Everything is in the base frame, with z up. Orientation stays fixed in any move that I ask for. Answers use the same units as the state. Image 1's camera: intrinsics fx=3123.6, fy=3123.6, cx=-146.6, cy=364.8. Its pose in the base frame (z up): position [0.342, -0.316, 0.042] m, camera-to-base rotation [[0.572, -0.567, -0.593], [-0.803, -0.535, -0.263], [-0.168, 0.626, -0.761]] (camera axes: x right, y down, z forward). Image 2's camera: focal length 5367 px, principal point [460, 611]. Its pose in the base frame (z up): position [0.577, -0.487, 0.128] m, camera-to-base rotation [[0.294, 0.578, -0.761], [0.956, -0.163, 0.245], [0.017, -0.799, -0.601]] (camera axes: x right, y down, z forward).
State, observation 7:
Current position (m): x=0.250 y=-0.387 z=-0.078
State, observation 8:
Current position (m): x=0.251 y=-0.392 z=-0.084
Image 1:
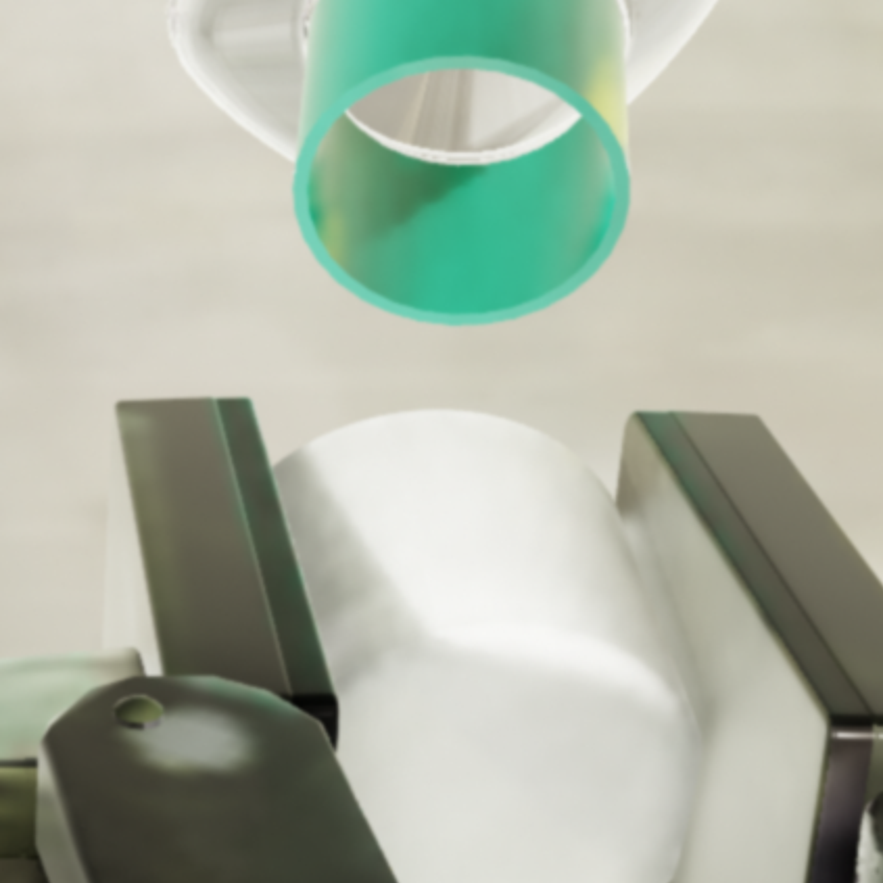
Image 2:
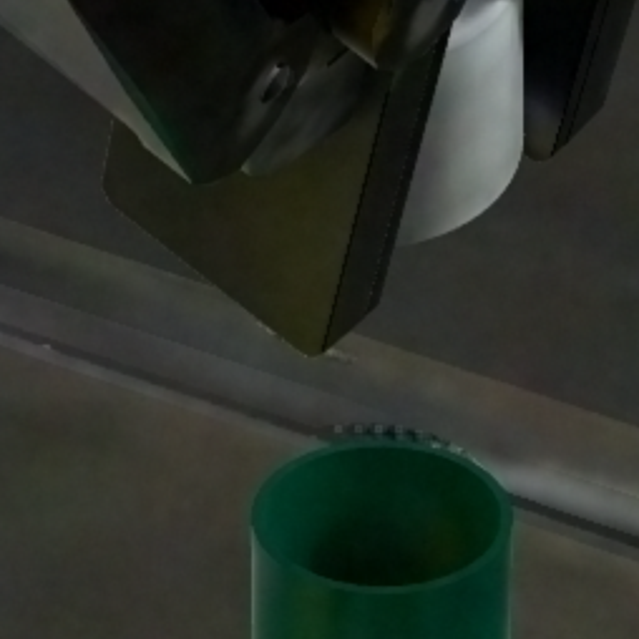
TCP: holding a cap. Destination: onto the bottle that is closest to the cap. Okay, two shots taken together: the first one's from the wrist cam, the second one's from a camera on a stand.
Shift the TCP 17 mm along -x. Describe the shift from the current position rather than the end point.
x=-0.017 y=0.000 z=0.000

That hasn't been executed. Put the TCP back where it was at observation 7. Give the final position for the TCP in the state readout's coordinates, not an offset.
x=0.250 y=-0.387 z=-0.078
